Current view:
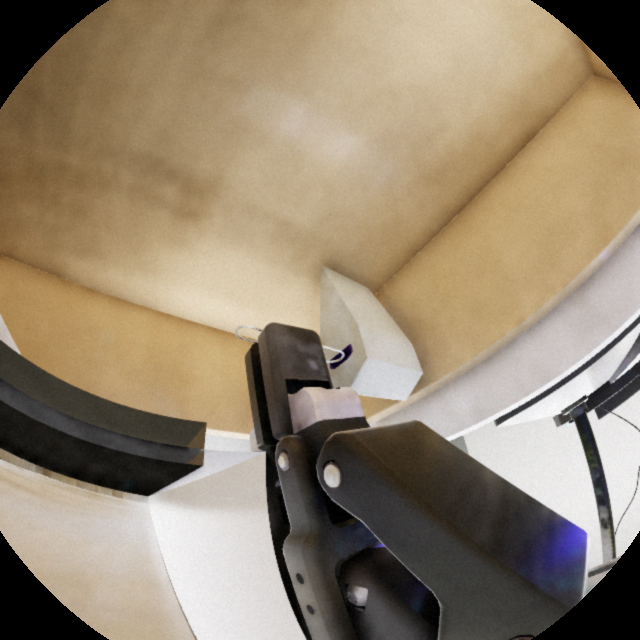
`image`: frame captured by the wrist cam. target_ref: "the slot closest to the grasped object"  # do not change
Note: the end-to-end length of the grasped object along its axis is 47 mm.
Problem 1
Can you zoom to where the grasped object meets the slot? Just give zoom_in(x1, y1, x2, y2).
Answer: zoom_in(300, 310, 400, 410)
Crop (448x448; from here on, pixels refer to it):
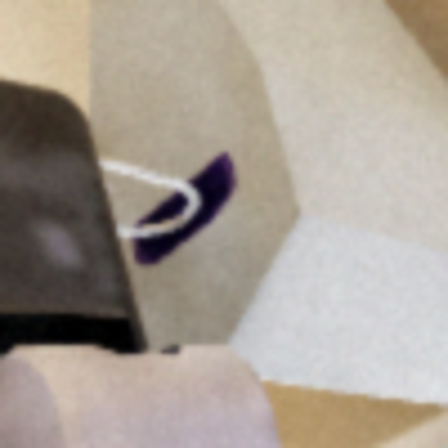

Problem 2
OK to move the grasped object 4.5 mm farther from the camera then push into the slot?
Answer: Yes. It's already straight, so go ahead.
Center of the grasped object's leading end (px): (188, 219)
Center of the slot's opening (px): (182, 214)
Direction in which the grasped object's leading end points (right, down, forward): [0.81, 0.30, 0.51]
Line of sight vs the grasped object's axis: 52°
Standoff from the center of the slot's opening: 2.7 mm
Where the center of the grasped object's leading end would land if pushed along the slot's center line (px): (209, 224)
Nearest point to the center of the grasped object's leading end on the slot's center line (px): (161, 209)
